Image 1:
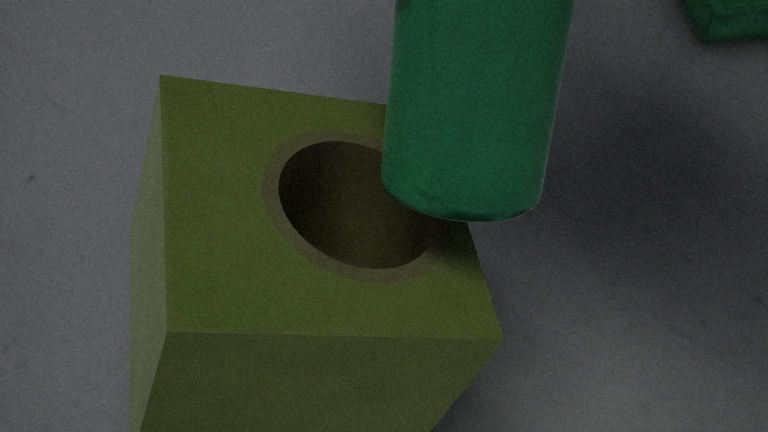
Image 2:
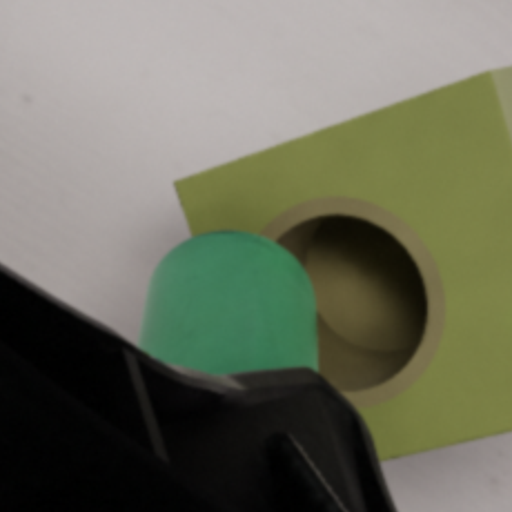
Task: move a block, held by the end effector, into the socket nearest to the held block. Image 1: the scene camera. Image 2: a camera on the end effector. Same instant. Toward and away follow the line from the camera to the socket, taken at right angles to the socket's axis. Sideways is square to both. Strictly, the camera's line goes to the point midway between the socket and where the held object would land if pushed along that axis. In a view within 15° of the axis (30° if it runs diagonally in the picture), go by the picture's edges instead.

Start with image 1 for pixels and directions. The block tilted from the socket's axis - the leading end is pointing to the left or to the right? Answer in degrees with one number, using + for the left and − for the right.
-20
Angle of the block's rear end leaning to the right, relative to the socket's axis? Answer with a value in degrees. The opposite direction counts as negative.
-20
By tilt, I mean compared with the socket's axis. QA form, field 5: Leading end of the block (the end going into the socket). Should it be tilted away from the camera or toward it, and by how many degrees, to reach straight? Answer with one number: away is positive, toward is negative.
16°
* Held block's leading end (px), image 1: [459, 189]
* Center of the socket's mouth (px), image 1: [358, 201]
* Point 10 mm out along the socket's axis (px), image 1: [375, 167]
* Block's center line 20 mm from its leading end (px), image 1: [472, 87]
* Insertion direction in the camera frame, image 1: [-0.33, 0.64, 0.70]
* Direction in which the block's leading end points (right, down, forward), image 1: [-0.08, 0.90, 0.44]
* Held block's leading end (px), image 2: [231, 302]
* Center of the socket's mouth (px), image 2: [338, 304]
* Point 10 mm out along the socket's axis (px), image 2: [324, 315]
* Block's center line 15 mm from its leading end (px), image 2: [227, 348]
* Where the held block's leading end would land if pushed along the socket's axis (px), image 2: [256, 287]
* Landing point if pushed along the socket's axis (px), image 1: [432, 235]
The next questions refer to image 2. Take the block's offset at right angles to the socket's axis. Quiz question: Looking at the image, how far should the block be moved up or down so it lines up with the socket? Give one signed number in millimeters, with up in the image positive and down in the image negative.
-2.0 mm
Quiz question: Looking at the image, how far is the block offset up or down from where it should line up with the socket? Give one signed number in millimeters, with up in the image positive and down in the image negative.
+2.0 mm
